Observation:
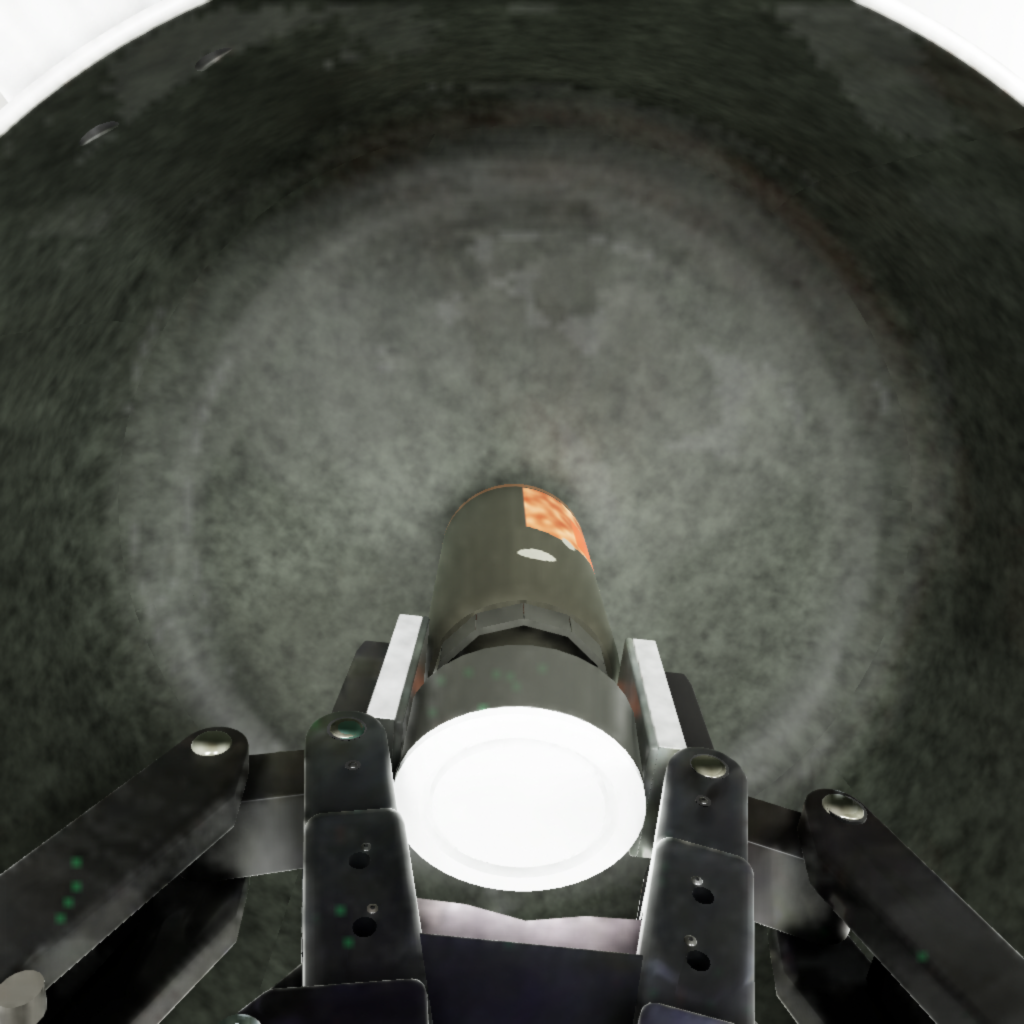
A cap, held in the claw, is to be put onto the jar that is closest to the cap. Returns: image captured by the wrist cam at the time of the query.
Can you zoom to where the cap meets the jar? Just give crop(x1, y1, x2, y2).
crop(370, 540, 740, 910)
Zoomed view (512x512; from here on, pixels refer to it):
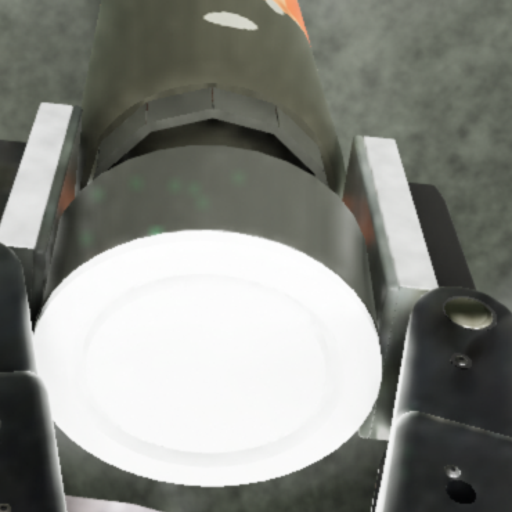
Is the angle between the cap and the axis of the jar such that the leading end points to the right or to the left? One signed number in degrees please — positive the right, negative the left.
3.2
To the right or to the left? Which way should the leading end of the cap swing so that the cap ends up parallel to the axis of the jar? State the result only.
Left
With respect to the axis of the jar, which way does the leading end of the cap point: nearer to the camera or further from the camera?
Nearer
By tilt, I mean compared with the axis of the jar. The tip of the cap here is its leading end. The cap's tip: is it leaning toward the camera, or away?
toward
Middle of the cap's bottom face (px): (208, 270)
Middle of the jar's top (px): (208, 225)
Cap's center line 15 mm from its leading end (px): (205, 362)
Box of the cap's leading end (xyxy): [50, 144, 367, 379]
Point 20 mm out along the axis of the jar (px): (213, 314)
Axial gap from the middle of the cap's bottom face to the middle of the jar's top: 10 mm
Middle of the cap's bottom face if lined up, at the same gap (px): (210, 268)
